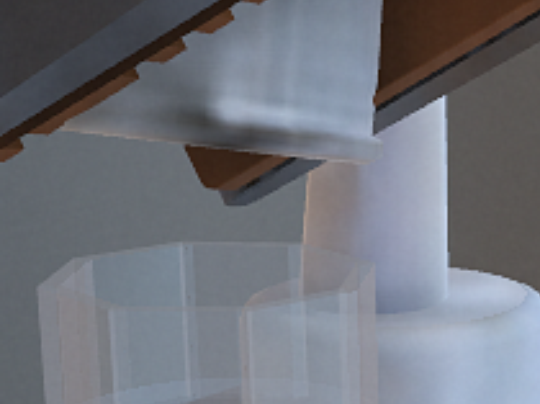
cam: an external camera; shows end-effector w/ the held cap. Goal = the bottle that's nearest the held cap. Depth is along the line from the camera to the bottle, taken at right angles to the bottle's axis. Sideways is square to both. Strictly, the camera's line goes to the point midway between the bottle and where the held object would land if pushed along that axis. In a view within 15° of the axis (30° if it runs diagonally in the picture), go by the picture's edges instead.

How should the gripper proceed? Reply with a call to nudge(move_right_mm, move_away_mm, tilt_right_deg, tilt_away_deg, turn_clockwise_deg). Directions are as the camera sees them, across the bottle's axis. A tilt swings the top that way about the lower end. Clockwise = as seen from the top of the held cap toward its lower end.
nudge(2.6, 3.3, -8, -9, 0)
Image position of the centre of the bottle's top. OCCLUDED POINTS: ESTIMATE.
x=212, y=274
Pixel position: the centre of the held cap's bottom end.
x=168, y=140
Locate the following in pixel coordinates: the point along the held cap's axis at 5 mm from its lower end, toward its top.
x=175, y=73
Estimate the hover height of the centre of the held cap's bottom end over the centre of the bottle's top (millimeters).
11.1
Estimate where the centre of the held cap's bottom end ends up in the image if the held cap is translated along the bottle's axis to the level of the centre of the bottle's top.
x=176, y=285
